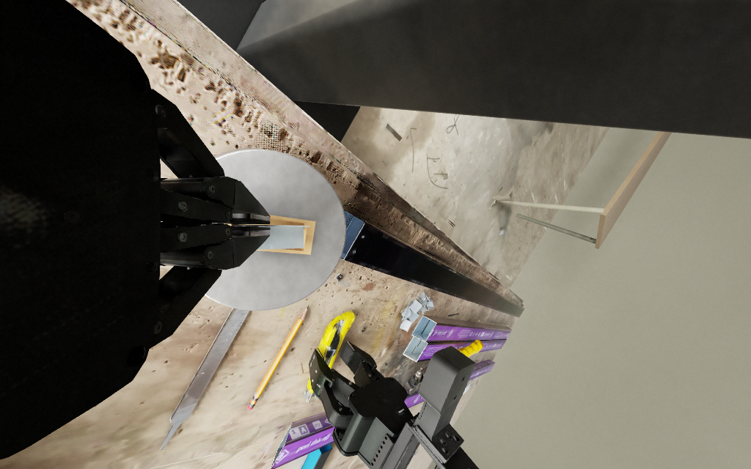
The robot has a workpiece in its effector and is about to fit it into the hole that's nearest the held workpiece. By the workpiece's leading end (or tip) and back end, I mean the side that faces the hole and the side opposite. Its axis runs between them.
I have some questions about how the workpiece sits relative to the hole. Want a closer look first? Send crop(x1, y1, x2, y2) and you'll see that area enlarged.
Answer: crop(190, 150, 350, 310)
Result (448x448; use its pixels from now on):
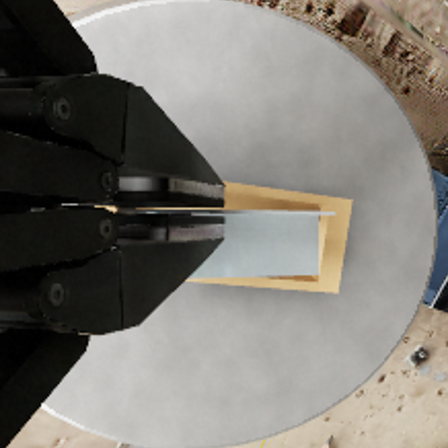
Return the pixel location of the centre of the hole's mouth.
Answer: (226, 233)
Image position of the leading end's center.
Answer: (224, 244)
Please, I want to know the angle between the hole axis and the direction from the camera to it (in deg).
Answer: 9°
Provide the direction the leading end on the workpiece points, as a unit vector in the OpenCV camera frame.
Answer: [-0.50, -0.03, 0.86]
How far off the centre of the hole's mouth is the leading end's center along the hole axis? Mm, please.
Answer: Hard to tell from nearly end-on: about 2 to 23 mm. A side view would help.
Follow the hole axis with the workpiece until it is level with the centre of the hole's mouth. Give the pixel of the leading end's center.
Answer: (221, 238)
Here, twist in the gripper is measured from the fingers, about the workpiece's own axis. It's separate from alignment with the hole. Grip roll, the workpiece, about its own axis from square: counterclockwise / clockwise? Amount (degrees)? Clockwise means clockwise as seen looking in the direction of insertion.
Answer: Counterclockwise, 1°
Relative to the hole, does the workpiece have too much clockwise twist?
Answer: No.
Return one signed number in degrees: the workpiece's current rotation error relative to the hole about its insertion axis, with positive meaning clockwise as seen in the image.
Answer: -7
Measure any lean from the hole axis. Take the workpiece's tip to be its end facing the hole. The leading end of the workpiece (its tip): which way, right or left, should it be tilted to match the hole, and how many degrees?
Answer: Right, 3°
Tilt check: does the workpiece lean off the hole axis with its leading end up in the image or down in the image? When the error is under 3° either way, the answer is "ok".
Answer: Down
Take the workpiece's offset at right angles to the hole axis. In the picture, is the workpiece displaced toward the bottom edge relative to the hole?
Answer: Yes
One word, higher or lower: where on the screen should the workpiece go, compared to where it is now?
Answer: higher
